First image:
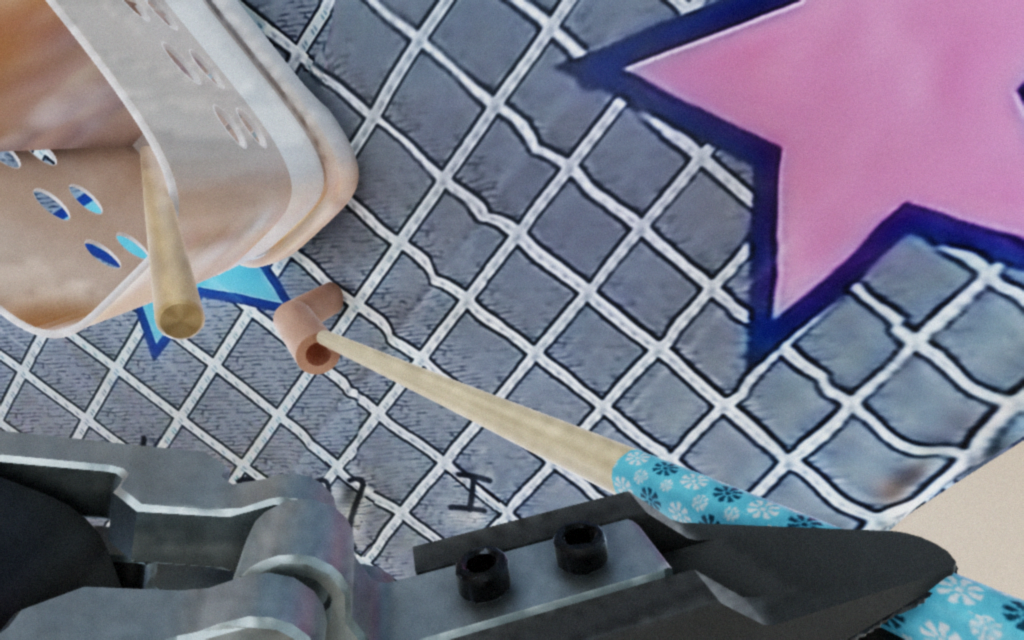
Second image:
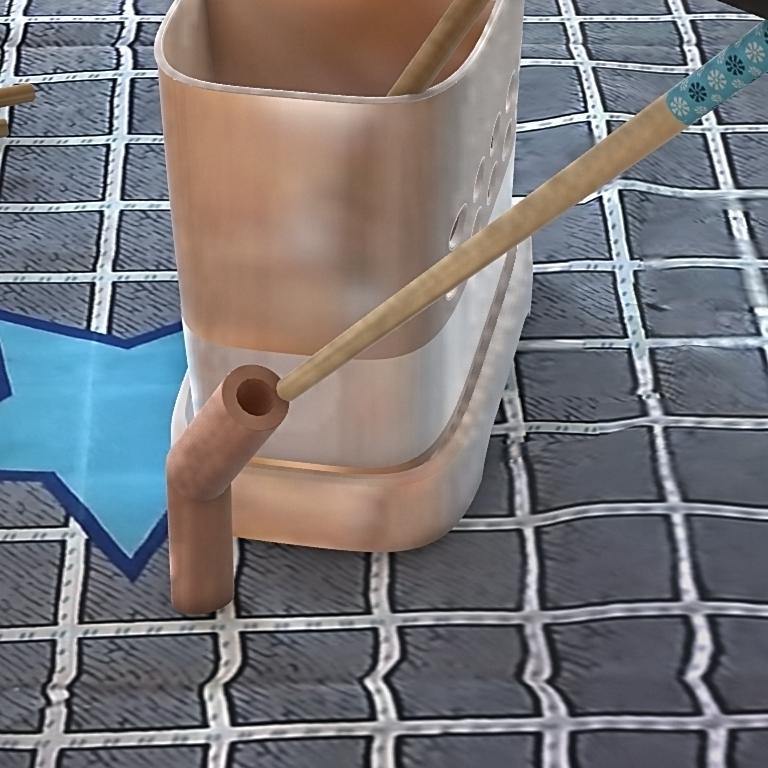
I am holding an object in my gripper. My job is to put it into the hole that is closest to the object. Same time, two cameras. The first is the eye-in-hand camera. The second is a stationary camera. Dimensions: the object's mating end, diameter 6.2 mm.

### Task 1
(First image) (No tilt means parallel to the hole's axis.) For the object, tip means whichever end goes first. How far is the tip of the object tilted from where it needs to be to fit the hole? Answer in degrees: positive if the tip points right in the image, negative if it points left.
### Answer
-6.2°
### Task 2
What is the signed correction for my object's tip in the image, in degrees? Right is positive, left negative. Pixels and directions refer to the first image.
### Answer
6.2°
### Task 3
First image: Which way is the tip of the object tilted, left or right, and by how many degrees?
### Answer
Left, 6.2 degrees
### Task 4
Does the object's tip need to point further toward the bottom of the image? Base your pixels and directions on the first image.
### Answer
No
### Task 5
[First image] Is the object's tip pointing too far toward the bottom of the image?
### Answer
Yes
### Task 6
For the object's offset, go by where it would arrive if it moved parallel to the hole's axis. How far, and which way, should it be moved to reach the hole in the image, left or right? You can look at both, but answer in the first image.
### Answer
2.2 mm left
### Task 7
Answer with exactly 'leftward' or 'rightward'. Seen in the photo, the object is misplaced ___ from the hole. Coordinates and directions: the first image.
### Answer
rightward
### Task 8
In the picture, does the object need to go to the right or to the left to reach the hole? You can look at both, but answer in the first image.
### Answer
It needs to go to the left.
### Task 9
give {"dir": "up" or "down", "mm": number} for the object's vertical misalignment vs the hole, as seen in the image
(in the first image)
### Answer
{"dir": "up", "mm": 6.9}
